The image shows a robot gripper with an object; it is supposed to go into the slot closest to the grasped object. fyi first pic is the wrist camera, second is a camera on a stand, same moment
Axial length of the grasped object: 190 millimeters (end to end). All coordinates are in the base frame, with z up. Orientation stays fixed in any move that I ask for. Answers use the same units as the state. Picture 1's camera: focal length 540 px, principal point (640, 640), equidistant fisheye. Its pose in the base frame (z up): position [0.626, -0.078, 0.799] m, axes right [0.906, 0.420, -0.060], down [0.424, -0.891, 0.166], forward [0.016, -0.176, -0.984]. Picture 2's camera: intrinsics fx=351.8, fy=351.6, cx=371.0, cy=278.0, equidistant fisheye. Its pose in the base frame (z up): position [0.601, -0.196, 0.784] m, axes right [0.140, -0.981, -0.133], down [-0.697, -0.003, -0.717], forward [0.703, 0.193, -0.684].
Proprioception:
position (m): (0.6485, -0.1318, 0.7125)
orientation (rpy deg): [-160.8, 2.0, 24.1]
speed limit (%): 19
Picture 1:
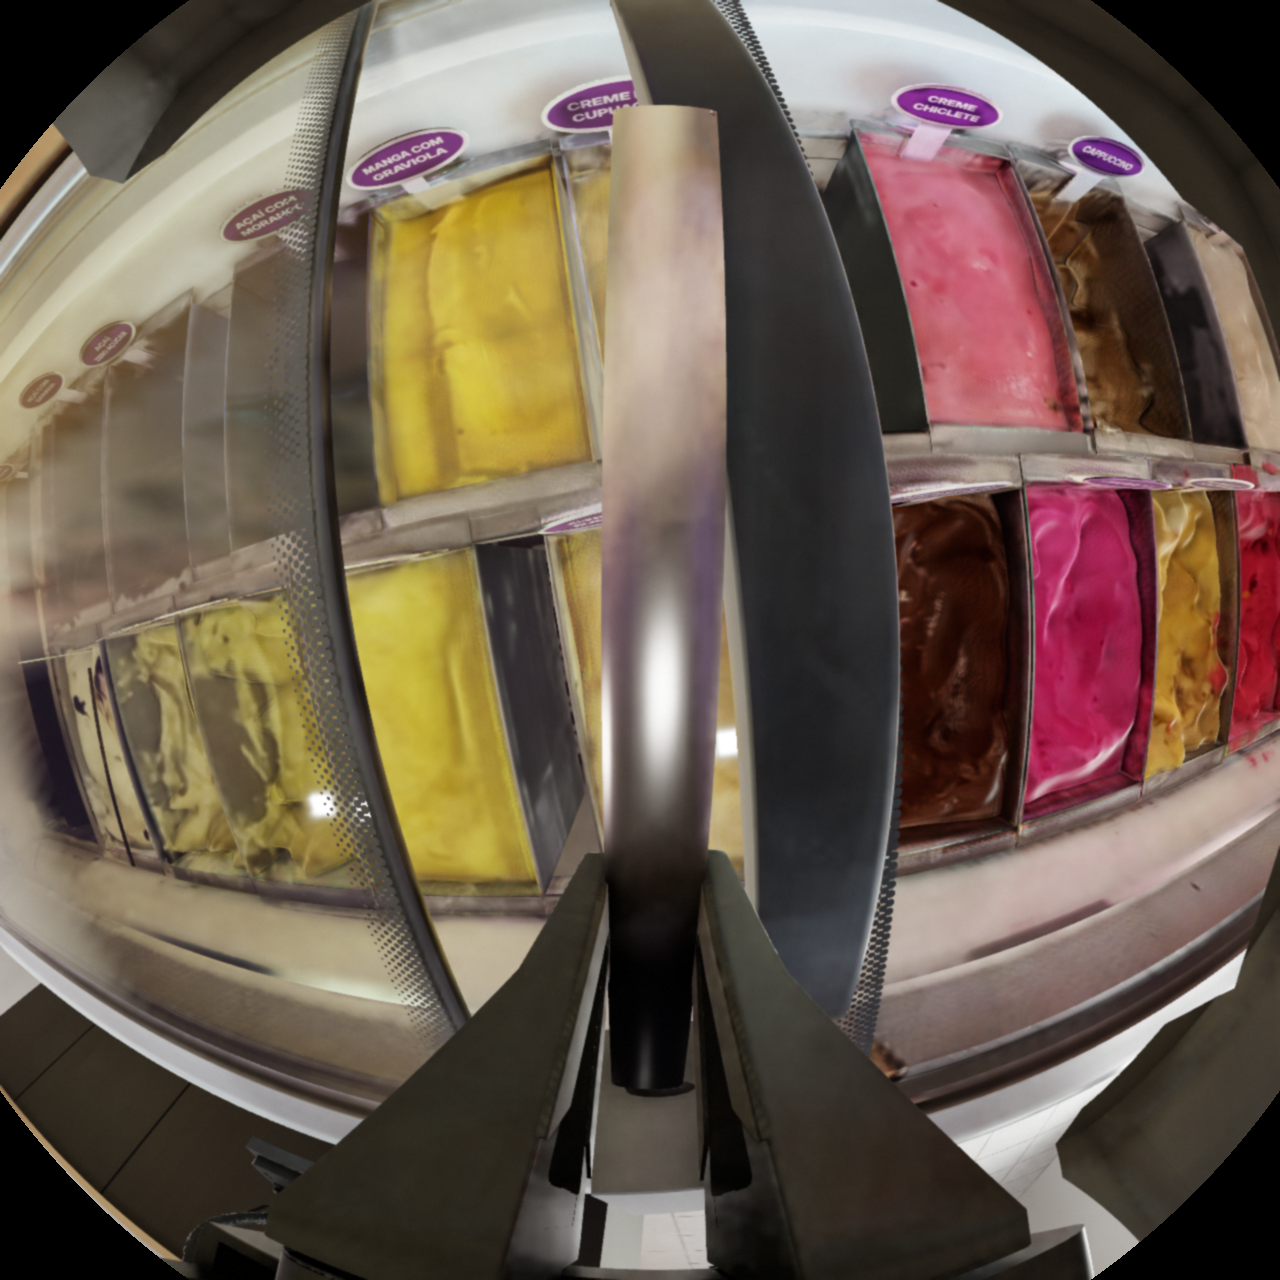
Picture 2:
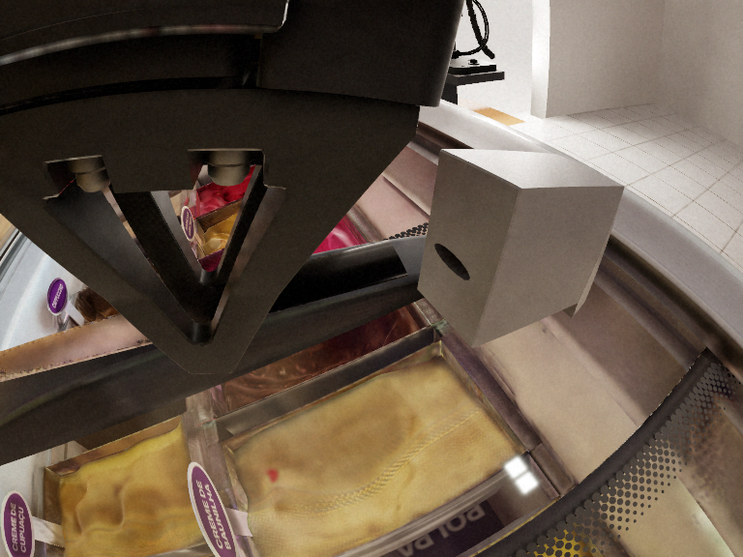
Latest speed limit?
19%
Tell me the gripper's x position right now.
0.6485 m
